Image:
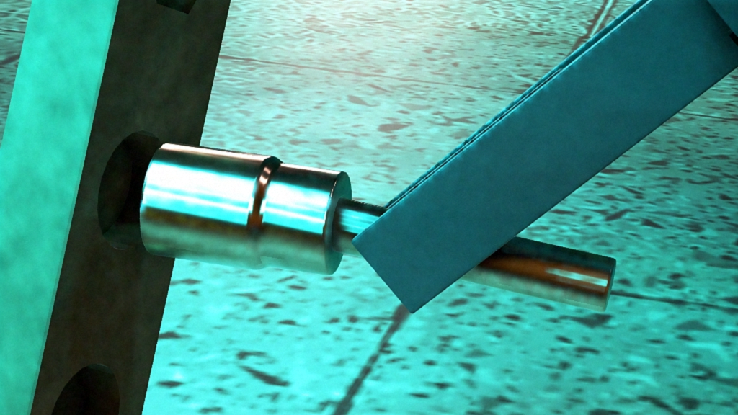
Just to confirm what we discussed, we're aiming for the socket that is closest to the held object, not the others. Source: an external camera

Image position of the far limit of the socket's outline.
[165, 198]
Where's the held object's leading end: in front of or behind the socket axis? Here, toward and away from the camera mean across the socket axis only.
In front
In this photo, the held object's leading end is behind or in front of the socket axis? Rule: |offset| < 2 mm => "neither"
In front
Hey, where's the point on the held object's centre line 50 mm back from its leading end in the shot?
[373, 228]
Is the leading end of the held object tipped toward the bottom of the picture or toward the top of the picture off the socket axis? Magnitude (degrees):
Down, 5 degrees
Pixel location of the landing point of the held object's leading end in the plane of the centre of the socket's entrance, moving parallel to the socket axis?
[120, 188]
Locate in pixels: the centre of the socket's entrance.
[133, 190]
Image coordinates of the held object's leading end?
[159, 197]
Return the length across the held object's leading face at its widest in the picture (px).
114 px
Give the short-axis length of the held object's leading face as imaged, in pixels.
37 px
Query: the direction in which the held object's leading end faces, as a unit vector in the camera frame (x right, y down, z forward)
[-0.97, -0.14, 0.21]
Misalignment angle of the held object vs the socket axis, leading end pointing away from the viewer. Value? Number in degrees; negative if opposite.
-13
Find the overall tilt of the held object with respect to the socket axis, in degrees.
14 degrees
